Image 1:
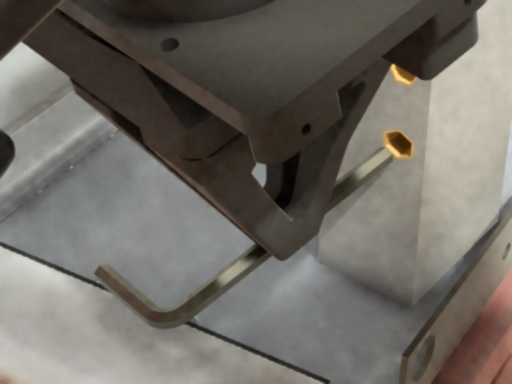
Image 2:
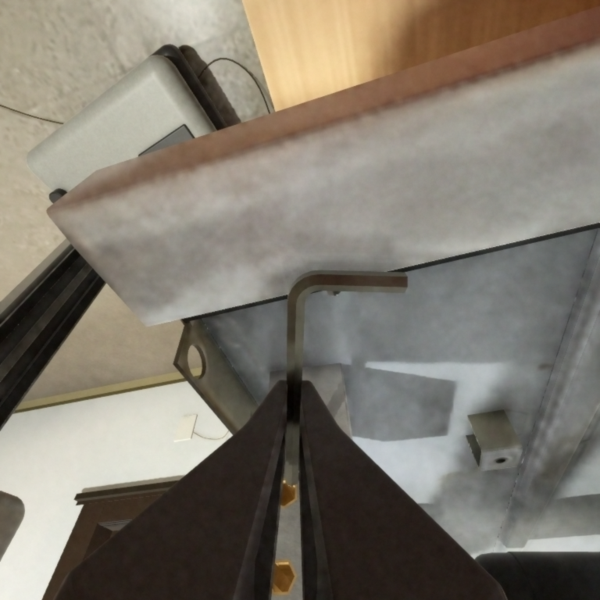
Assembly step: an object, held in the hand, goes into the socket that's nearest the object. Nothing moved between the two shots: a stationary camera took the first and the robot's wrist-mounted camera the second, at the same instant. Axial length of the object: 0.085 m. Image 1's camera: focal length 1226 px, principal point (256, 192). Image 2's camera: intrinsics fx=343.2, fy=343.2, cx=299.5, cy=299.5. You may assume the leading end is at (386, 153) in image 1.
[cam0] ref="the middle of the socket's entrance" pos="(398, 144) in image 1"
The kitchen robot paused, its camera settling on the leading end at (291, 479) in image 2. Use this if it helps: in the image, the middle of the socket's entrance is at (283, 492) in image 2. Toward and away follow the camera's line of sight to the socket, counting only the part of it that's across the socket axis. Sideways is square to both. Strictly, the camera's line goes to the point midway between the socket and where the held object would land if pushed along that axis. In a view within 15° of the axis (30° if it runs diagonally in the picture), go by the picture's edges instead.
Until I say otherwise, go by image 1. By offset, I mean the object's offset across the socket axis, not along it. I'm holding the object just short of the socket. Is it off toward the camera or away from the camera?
It's off away from the camera.
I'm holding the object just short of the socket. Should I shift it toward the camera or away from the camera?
I should shift it toward the camera.
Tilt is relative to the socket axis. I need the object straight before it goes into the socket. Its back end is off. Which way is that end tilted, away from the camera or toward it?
Away from the camera.
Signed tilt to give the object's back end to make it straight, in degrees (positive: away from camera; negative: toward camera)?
-17°
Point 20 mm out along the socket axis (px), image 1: (358, 178)
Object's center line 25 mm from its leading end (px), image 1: (322, 202)
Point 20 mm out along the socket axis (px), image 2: (271, 468)
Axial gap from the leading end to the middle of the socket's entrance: 0.7 mm
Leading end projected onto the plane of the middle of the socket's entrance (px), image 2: (292, 480)
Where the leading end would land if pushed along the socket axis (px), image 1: (388, 152)
